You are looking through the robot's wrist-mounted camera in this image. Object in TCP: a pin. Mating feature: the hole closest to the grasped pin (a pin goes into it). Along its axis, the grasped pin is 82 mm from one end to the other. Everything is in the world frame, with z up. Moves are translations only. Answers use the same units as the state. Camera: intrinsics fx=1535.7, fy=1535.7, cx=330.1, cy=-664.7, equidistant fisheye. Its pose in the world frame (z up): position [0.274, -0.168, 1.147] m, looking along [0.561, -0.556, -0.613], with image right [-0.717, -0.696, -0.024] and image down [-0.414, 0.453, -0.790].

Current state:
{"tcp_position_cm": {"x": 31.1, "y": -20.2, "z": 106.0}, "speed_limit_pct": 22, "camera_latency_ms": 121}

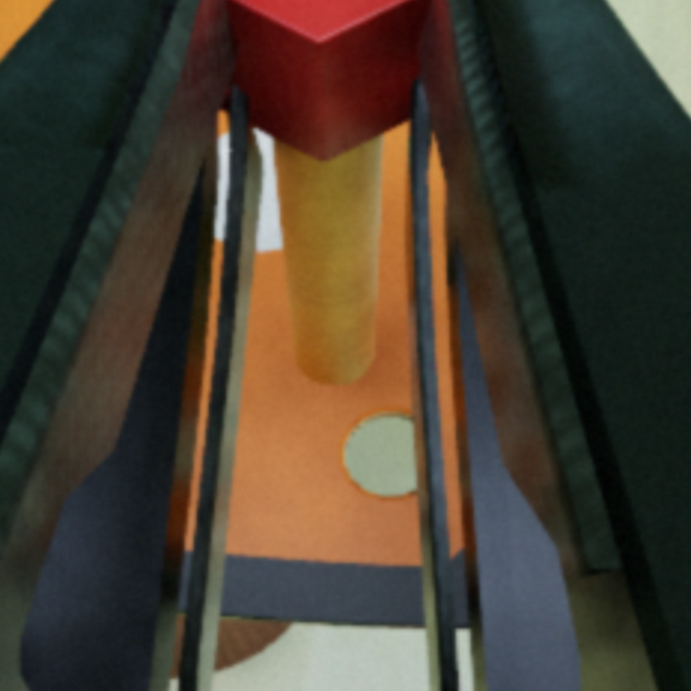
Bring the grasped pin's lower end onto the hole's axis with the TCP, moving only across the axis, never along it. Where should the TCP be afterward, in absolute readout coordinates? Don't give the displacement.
{"x": 30.1, "y": -19.9, "z": 106.0}

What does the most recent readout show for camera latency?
121 ms
